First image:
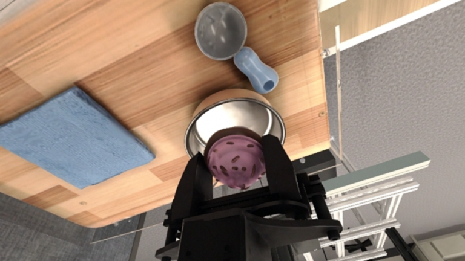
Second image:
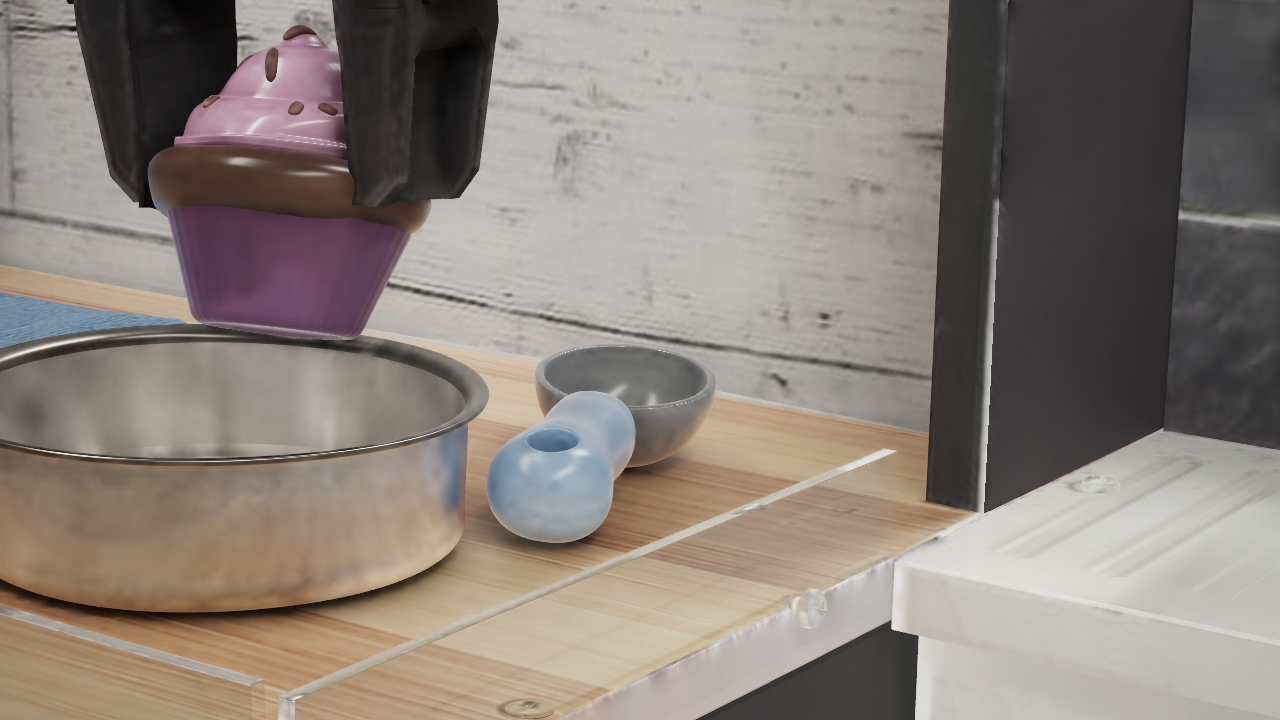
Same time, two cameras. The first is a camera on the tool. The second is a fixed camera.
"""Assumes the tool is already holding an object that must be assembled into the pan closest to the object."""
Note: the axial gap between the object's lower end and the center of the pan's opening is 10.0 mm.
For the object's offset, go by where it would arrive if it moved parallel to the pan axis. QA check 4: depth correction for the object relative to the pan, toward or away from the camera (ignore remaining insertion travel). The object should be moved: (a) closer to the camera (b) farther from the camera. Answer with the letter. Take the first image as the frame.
b
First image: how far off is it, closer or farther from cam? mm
closer, 12 mm
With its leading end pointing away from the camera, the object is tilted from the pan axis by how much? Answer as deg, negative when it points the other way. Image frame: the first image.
15
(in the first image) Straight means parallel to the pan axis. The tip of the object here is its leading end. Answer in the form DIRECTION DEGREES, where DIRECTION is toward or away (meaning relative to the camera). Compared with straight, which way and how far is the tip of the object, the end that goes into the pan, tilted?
away 15
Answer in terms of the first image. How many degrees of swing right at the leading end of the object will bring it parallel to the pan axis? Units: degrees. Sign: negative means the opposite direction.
-9
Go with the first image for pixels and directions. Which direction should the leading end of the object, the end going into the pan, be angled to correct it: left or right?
left
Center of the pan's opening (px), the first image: [237, 142]
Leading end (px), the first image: [239, 140]
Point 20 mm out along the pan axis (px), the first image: [239, 157]
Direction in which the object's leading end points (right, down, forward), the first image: [0.09, -0.45, 0.89]
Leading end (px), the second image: [275, 331]
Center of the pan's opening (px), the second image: [215, 392]
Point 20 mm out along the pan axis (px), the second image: [213, 282]
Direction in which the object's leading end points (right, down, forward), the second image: [-0.10, 0.99, -0.06]
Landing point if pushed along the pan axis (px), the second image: [276, 385]
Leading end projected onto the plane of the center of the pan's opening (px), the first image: [237, 133]
